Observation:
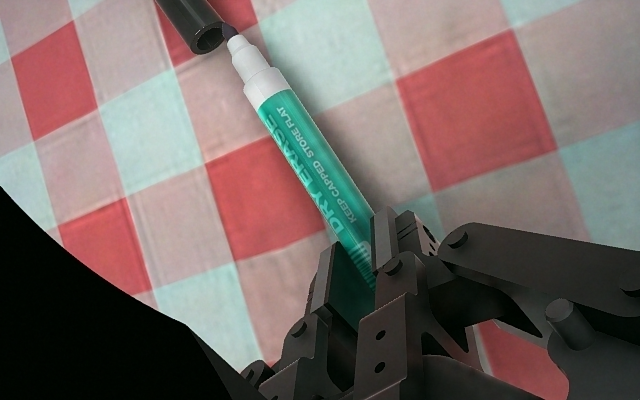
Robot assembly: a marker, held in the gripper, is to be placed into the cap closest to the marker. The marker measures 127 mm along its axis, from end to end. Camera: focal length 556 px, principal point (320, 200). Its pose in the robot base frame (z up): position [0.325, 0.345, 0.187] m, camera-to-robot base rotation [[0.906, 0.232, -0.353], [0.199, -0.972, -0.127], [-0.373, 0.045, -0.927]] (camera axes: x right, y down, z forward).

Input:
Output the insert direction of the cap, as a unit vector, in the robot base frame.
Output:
[-0.79, 0.61, 0.00]

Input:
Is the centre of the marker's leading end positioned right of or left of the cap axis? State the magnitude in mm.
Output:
right, 7.5 mm

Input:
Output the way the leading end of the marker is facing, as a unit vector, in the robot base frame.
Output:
[-0.74, 0.67, -0.01]

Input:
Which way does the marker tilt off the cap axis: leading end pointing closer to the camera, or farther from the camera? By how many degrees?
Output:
closer, 1°

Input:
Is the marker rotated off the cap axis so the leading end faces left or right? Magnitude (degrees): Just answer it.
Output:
right, 4°

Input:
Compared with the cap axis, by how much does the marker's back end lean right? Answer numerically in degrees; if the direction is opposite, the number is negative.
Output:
-4

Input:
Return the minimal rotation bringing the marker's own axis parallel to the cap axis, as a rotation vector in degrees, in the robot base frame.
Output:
[0, 0, 4]

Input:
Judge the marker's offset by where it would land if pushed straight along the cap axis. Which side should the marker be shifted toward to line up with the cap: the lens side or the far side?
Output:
the far side

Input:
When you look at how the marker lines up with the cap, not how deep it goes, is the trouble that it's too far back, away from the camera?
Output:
No

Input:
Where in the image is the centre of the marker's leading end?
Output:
(223, 23)

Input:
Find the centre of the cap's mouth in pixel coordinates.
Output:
(209, 39)

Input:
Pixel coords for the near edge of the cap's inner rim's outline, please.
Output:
(204, 32)

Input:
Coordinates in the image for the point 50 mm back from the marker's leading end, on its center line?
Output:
(296, 134)

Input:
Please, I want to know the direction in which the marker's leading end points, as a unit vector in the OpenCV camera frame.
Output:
[-0.53, -0.83, 0.18]

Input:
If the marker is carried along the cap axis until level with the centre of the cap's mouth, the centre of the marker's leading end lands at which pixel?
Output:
(222, 21)

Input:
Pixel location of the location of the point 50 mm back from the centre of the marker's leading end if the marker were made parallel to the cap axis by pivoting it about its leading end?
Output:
(305, 127)
